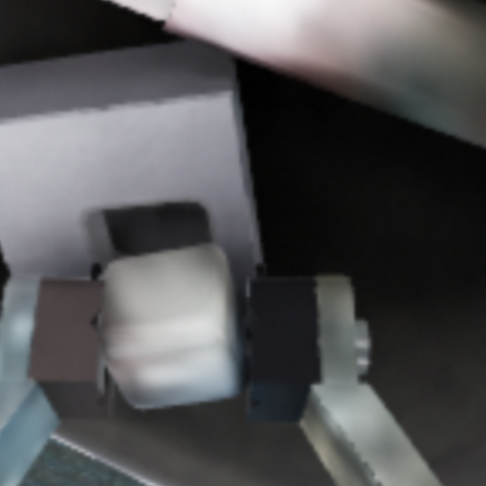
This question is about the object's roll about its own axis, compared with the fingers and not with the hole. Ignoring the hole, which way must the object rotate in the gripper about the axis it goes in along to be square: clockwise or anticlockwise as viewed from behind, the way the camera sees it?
clockwise
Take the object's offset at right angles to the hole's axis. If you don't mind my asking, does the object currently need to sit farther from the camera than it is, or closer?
closer
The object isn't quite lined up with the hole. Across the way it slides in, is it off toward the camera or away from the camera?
away
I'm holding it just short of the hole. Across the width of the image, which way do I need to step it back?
To the left.
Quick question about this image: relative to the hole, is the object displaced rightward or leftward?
It's displaced rightward.
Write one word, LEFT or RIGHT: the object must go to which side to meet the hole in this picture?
LEFT
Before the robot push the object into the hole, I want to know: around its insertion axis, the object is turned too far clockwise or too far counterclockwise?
Too far counterclockwise
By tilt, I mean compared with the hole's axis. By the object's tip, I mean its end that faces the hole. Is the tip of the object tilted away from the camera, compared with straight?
No
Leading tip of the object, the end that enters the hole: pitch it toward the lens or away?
Away
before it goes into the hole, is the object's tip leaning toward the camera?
yes
